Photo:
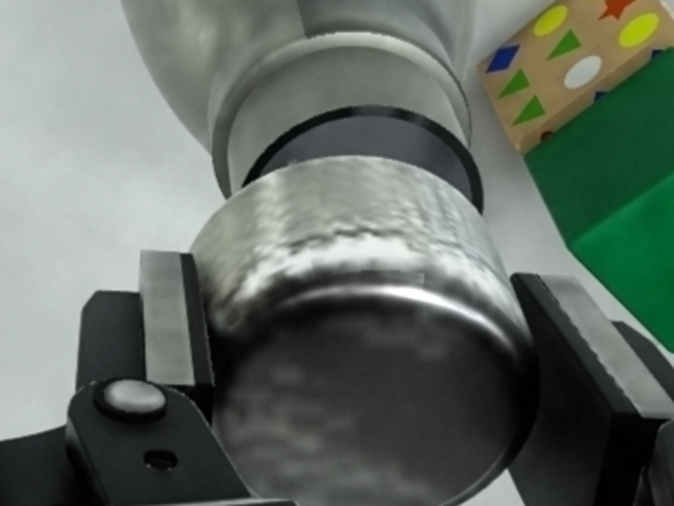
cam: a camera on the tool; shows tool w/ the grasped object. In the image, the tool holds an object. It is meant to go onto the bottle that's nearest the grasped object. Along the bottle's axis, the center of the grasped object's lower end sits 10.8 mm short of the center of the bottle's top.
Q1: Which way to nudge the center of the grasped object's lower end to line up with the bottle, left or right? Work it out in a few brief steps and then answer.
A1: Leading end at (335, 284), bottle at (358, 215)
Gap along the axis ≈ 10.8 mm
Pushed straight on, it lands at (324, 238)
Its miss has a component of 38.3 px left
Scale that way ≈ 7.76 px/mm
Offset = 38.3 / 7.76 = 4.9 mm
Answer: Right
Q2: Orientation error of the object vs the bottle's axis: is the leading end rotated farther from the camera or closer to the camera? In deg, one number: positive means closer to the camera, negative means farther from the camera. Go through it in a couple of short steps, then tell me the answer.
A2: Leading end at (335, 284)
20 mm back along its center line: (357, 386)
If it were straight, that would be at (357, 384)
The difference has a component of 2.5 px farther from the camera
At about 6.86 px/mm, that's 2.5 / 6.86 = 0.4 mm
Its back end leans asin(0.4 / 20) = 1° that way, so its leading end points closer to the camera
Answer: 1
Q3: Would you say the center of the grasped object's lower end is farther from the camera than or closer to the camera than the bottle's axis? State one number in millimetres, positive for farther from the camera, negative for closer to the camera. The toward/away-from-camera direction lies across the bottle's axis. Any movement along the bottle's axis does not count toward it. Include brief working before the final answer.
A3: Leading end at (335, 284), bottle at (358, 215)
Gap along the axis ≈ 10.8 mm
Pushed straight on, it lands at (324, 238)
Its miss has a component of 14.9 px farther from the camera
Scale that way ≈ 6.38 px/mm
Offset = 14.9 / 6.38 = 2.3 mm
Answer: 2.3
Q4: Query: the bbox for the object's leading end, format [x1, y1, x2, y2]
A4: [179, 149, 494, 403]
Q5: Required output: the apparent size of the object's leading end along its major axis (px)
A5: 317
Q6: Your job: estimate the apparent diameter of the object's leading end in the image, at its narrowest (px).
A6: 250
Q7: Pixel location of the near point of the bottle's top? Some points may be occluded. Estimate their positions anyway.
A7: (333, 108)
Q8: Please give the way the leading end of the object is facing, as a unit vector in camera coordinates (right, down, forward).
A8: [0.04, -0.57, 0.82]
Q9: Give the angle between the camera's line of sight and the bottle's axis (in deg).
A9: 33
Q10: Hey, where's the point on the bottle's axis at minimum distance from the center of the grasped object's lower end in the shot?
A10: (370, 260)
